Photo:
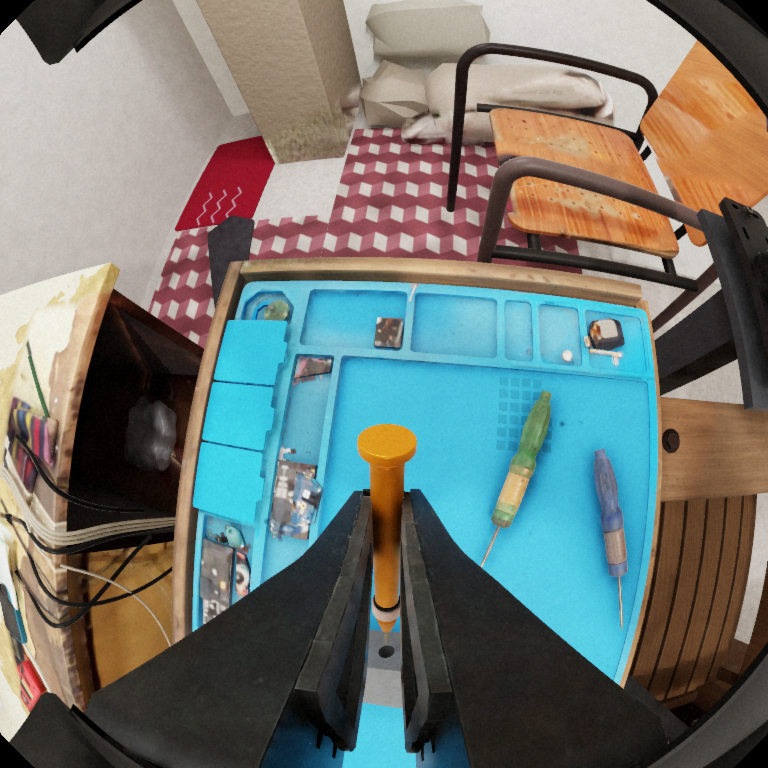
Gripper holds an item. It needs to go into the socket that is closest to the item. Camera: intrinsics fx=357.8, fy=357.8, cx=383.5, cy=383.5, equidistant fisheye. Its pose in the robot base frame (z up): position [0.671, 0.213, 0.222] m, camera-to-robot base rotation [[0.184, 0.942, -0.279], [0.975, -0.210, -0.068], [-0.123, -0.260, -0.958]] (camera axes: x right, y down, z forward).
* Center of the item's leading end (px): (386, 644)
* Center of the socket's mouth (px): (386, 651)
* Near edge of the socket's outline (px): (388, 657)
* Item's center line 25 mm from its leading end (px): (386, 620)
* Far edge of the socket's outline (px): (384, 646)
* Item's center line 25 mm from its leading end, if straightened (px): (372, 609)
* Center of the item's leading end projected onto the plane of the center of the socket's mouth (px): (389, 652)
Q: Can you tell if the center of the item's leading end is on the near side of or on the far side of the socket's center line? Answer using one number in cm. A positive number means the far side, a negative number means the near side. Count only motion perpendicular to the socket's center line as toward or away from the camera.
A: -0.1
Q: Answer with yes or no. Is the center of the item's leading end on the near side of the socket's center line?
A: Yes
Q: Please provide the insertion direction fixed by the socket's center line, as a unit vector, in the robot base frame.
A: [0.88, 0.00, -0.47]
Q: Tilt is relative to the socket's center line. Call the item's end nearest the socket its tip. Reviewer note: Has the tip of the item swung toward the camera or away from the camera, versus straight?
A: The tip has swung 17° away from the camera.
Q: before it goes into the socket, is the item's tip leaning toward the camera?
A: no
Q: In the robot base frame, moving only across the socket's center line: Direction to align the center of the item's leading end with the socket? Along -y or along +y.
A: -y
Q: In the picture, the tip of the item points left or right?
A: left
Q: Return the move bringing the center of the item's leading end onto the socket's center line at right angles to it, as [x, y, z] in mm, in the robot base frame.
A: [-0.3, -1.6, -0.6]
